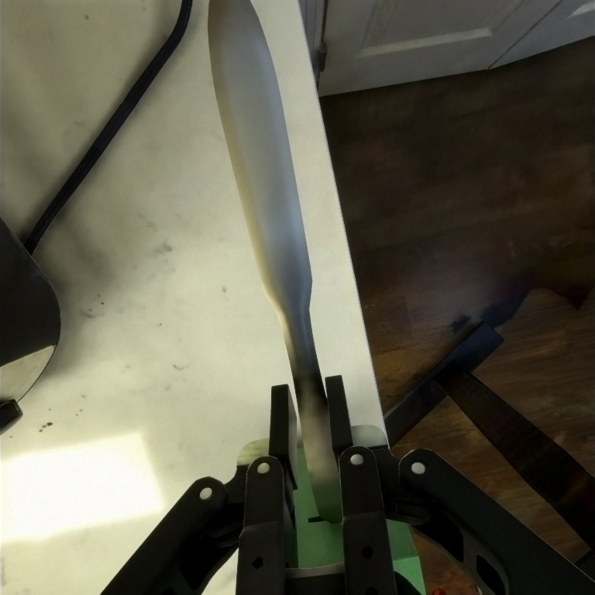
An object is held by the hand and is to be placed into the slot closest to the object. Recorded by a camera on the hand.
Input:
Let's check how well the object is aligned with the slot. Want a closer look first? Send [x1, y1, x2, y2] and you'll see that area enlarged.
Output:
[240, 390, 410, 560]
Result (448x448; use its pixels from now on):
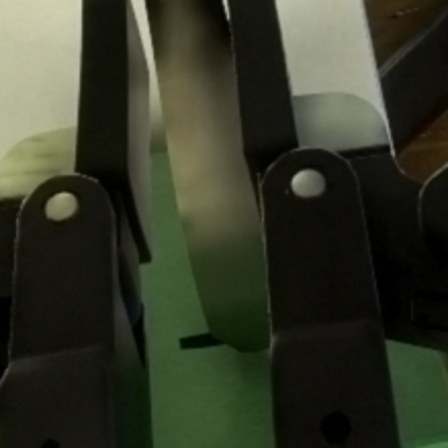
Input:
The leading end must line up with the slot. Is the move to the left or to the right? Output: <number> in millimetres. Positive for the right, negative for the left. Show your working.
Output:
Leading end at (255, 346), slot at (223, 337)
Gap along the axis ≈ 1.0 mm
Pushed straight in, it lands at (256, 350)
Its miss has a component of 29.2 px to the right
Scale that way ≈ 5.13 px/mm
Offset = 29.2 / 5.13 = 5.7 mm
So: -5.7
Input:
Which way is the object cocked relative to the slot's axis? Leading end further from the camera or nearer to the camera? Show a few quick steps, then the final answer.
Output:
If it were straight, the object would be seen about 53° from end-on
It's seen about 38° from end-on
Its back end leans 53 - 38 = 15° nearer to the camera, so its leading end points further from the camera
So: further
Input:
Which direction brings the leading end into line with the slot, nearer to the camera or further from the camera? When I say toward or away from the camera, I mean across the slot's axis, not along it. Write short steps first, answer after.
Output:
Leading end at (255, 346), slot at (223, 337)
Gap along the axis ≈ 1.0 mm
Pushed straight in, it lands at (256, 350)
Its miss has a component of 20.9 px nearer to the camera
Scale that way ≈ 3.52 px/mm
Offset = 20.9 / 3.52 = 5.9 mm
So: further
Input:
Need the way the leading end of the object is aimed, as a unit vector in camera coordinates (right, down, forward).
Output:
[0.18, 0.90, 0.39]
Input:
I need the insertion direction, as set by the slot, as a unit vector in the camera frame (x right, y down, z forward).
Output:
[0.21, 0.97, 0.14]
